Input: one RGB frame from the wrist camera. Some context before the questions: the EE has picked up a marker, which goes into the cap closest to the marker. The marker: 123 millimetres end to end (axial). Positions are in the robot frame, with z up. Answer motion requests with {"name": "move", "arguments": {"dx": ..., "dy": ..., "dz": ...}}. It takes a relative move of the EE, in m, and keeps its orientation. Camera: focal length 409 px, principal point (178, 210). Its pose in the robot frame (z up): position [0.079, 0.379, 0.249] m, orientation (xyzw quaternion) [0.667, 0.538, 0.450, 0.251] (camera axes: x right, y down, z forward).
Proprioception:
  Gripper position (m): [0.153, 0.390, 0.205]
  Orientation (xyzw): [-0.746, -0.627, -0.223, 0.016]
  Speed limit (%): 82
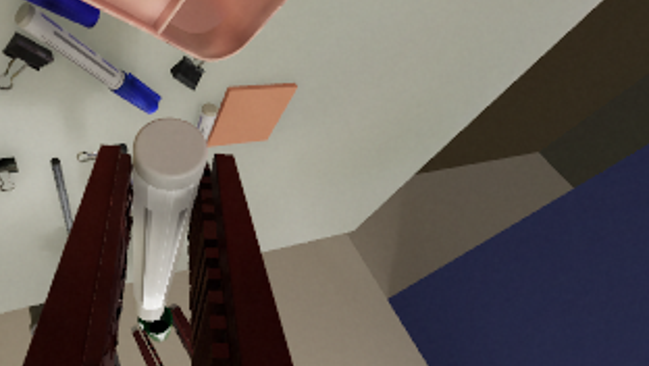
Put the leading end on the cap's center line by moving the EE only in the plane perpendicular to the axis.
{"name": "move", "arguments": {"dx": 0.000, "dy": 0.002, "dz": 0.001}}

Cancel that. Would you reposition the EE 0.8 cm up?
{"name": "move", "arguments": {"dx": 0.000, "dy": 0.000, "dz": 0.008}}
